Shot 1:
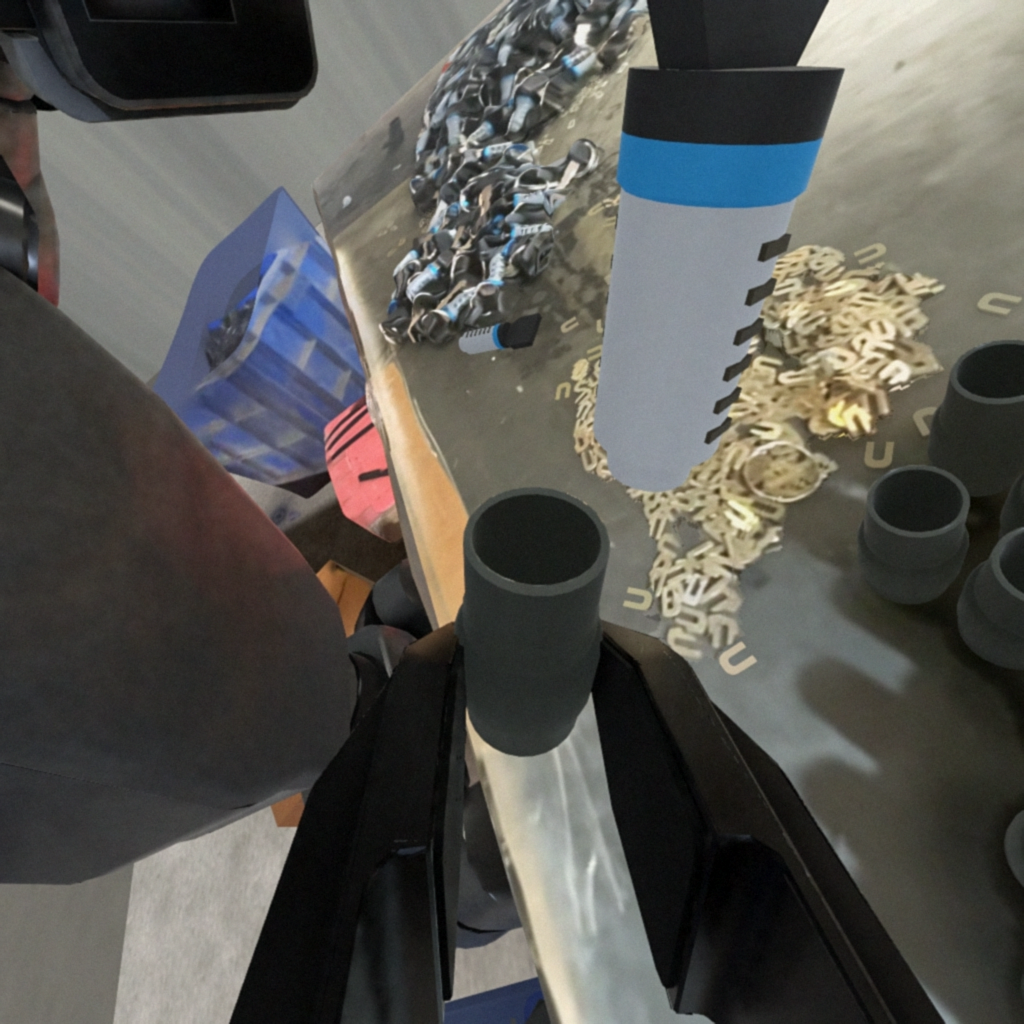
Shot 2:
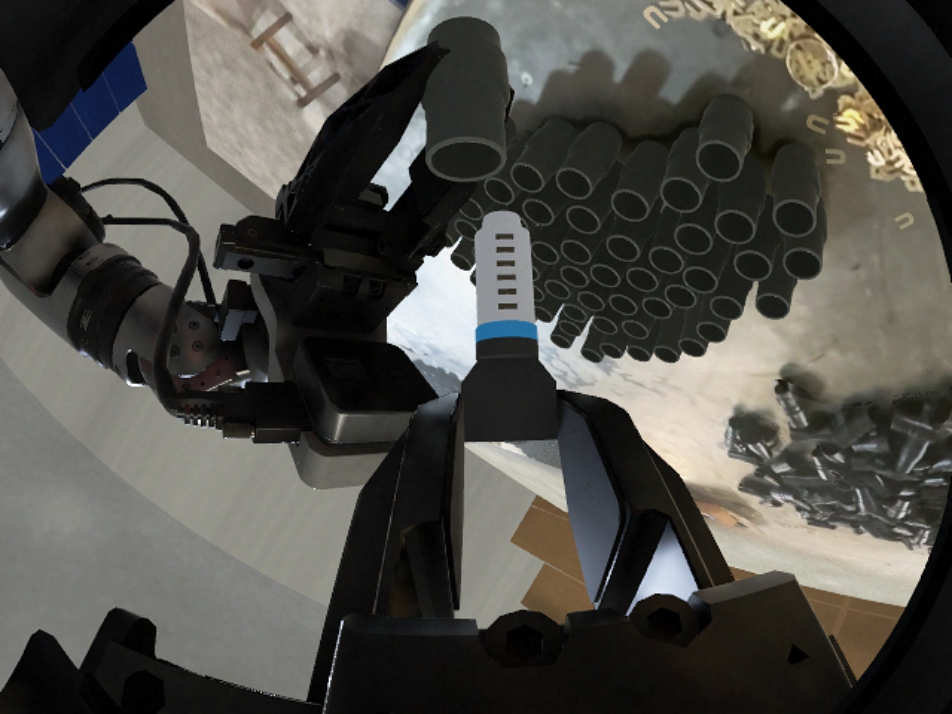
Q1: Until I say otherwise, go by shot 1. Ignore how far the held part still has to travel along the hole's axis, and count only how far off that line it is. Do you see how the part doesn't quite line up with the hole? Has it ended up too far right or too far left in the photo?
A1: It's ended up too far right.
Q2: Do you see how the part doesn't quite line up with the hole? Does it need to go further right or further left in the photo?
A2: It needs to go further left.
